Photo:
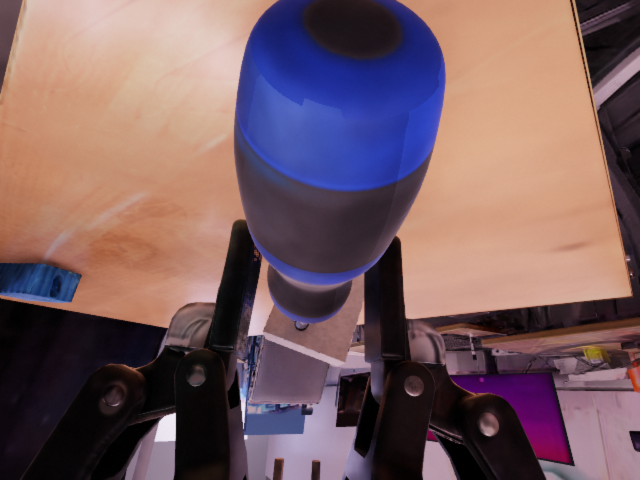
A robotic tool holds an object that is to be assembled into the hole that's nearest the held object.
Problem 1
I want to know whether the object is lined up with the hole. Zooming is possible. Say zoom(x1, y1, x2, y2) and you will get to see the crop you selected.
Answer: zoom(240, 270, 340, 370)
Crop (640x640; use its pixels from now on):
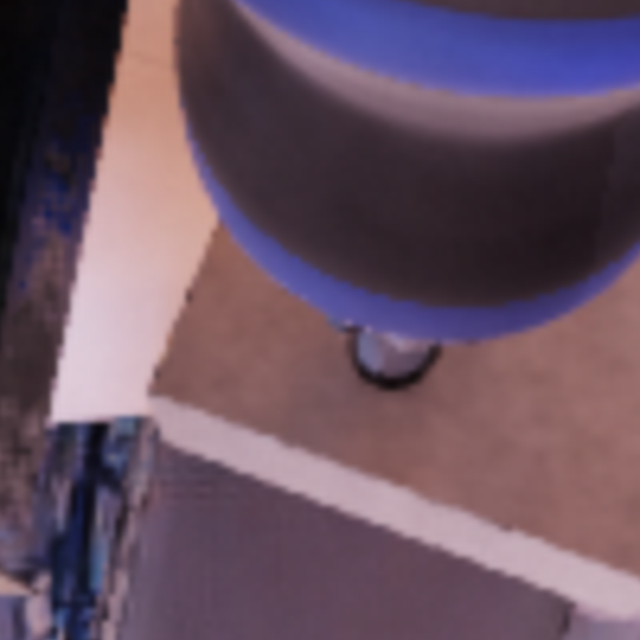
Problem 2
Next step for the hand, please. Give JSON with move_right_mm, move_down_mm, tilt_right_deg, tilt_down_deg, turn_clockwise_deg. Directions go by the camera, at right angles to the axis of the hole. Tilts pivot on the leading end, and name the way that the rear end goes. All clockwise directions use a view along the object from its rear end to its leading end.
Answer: {"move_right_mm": 0.2, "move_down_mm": 0.4, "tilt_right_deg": 0, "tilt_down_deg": 1, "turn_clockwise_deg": 0}
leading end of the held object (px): (393, 337)
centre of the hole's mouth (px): (394, 343)
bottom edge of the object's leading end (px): (392, 377)
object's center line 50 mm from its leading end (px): (418, 199)
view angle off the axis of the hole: 10.7 deg
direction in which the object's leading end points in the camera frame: [-0.09, 0.44, 0.89]
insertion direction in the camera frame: [-0.10, 0.42, 0.90]
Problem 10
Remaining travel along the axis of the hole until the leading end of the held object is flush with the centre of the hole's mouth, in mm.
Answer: Unclear when looking along the axis: roughly 0 to 12 mm. A side view would help.
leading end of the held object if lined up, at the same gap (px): (395, 341)
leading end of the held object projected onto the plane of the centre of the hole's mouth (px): (392, 339)
